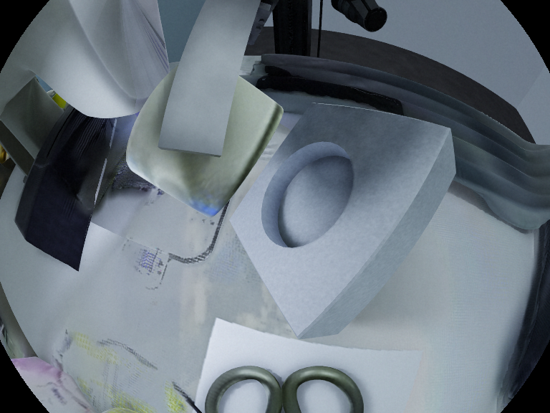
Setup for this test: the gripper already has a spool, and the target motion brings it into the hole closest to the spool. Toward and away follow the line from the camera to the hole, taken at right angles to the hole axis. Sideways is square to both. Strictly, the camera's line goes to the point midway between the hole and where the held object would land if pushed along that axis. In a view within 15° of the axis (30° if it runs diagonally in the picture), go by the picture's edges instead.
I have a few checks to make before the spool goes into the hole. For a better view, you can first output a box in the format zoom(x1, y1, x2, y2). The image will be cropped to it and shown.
zoom(140, 40, 400, 300)
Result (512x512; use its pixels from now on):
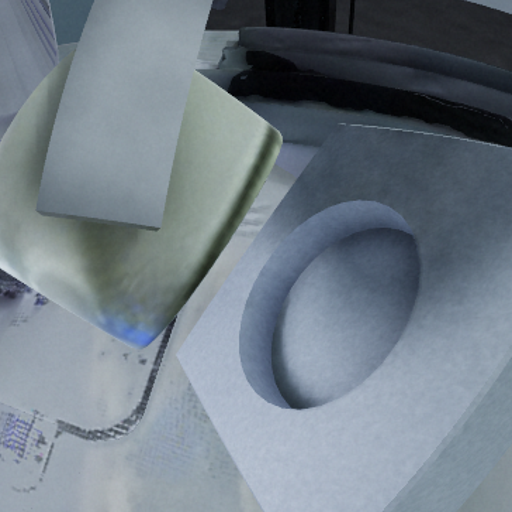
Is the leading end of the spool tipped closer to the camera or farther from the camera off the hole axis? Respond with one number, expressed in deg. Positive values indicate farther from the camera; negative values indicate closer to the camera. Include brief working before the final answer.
If it were straight, the spool would be seen about 67° from end-on
It's seen about 82° from end-on
Its tail end leans 82 - 67 = 15° farther from the camera, so its leading end points closer to the camera
So: -15
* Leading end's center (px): (205, 238)
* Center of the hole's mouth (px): (317, 295)
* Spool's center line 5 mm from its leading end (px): (179, 221)
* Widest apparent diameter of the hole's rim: 229 px
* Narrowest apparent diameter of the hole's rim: 153 px
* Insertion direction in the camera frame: [0.70, 0.39, 0.60]
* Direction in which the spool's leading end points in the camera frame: [0.79, 0.50, 0.37]
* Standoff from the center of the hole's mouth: 26.8 mm
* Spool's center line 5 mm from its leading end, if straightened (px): (181, 223)
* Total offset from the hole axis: 2.9 mm
